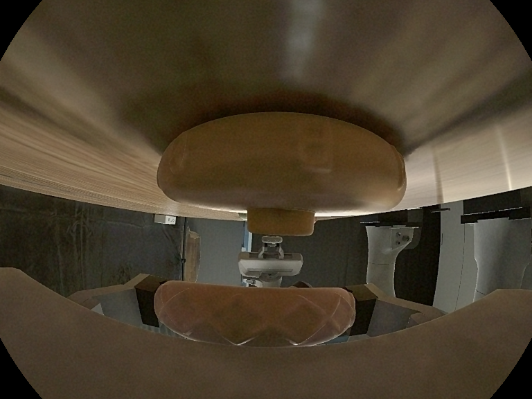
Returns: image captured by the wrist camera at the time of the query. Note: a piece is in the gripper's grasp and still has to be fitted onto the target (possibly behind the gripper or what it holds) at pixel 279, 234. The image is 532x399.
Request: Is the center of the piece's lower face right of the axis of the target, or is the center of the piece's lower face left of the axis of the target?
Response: left
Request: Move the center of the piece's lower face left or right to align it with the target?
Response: right
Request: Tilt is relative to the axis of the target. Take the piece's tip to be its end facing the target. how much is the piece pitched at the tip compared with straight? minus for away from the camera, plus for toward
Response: -19°
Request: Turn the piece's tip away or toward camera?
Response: toward
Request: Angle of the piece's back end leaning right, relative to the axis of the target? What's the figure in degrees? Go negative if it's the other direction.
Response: 1
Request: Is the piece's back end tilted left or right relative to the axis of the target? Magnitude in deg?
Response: right, 1°
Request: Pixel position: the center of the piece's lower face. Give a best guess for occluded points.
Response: (255, 289)
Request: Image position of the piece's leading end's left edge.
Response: (173, 281)
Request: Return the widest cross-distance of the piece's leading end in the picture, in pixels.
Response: 181 px
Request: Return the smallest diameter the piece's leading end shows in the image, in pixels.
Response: 8 px
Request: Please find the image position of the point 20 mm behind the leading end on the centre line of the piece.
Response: (253, 337)
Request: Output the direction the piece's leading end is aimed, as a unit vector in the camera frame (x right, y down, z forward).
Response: [0.03, -0.90, 0.44]
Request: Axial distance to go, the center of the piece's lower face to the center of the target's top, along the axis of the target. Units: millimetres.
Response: 22.9 mm
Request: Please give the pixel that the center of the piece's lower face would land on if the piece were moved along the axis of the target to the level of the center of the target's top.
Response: (258, 232)
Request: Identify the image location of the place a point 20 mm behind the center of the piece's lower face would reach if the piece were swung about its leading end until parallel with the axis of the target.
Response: (253, 331)
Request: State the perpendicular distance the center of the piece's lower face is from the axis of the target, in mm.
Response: 8.4 mm
